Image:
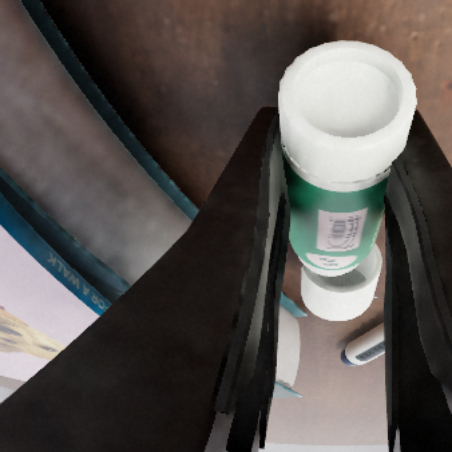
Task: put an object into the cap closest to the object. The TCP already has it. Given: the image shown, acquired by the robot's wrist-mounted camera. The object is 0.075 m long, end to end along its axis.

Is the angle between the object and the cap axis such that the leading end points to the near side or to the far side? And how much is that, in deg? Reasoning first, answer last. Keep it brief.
If it were straight, the object would be seen about 29° from end-on
It's seen about 17° from end-on
Its tail end leans 29 - 17 = 12° to the near side, so its leading end points to the far side
Answer: far side, 12°
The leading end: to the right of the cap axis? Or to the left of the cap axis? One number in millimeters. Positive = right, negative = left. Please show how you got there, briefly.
Leading end at (330, 249), cap at (342, 259)
Gap along the axis ≈ 4.4 mm
Pushed straight in, it lands at (329, 257)
Its miss has a component of 12.3 px left
Scale that way ≈ 4.12 px/mm
Offset = 12.3 / 4.12 = 3.0 mm
Answer: -3.0
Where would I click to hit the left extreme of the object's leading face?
(299, 246)
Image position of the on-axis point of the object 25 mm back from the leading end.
(334, 216)
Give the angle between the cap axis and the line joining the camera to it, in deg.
28°
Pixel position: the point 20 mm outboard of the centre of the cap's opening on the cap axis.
(347, 219)
